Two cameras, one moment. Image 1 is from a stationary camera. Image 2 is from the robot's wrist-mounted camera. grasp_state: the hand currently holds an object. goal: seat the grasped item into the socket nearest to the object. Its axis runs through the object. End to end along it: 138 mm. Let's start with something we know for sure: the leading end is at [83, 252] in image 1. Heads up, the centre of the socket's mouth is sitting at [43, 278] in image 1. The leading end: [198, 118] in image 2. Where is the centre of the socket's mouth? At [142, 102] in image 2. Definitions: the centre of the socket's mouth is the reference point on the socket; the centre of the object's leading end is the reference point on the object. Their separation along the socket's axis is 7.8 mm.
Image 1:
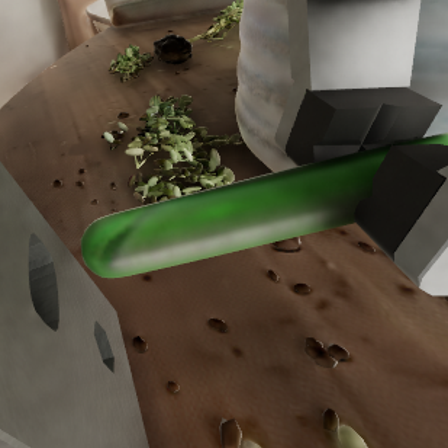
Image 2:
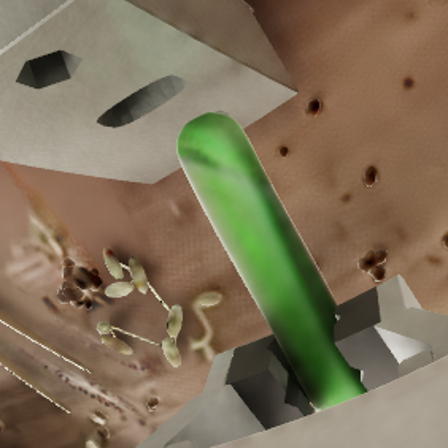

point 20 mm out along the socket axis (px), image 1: [133, 244]
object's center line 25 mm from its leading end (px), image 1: [197, 225]
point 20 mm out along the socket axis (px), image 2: [179, 182]
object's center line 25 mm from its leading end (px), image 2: [249, 221]
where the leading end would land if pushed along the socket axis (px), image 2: [183, 88]
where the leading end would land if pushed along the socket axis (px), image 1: [53, 263]

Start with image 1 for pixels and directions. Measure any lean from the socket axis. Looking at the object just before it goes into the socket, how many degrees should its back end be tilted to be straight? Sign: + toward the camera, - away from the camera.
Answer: +3°

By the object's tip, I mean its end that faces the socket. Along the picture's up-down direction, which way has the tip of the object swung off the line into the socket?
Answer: Upward

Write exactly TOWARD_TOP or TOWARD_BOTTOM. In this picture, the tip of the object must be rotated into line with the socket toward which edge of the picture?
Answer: TOWARD_BOTTOM

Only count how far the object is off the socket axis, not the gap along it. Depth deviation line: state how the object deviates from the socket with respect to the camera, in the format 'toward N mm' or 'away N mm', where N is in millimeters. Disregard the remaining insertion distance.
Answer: away 9 mm

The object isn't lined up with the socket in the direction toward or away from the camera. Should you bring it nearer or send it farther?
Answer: Nearer

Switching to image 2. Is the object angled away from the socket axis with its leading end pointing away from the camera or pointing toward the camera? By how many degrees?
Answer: 8 deg toward

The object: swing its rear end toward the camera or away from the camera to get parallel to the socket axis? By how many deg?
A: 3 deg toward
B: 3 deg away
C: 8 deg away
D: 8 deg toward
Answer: D
